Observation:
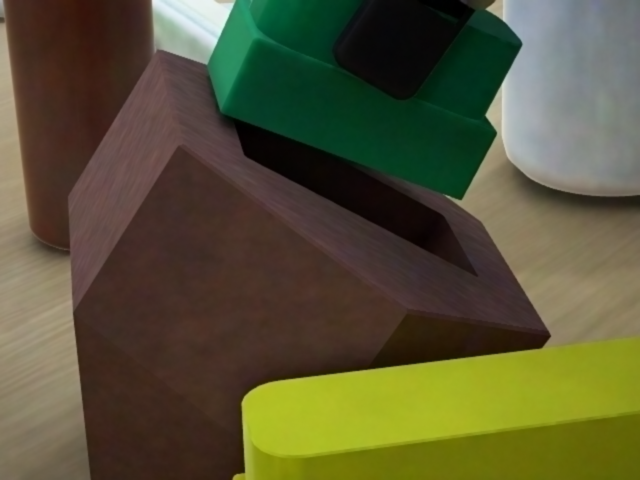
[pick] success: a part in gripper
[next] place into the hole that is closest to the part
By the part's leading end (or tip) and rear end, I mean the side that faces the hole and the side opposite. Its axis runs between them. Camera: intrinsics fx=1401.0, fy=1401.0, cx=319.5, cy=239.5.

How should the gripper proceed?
Tilt the part's rear end 7° to the right and 3° away from the viewer, pivoting on its leading end. Move the part 1.11 cm to the right and 0.91 cm toward the viewer. Then push it straight in.
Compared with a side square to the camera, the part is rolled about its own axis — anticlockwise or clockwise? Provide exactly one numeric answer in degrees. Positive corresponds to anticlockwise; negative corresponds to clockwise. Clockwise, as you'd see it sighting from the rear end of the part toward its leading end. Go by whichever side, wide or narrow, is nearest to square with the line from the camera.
20
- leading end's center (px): (333, 132)
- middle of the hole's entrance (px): (352, 188)
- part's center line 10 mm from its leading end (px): (351, 95)
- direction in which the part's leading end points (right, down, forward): [-0.42, 0.83, 0.36]
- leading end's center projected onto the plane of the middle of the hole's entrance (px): (319, 153)
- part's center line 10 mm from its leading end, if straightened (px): (356, 98)
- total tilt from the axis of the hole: 8°
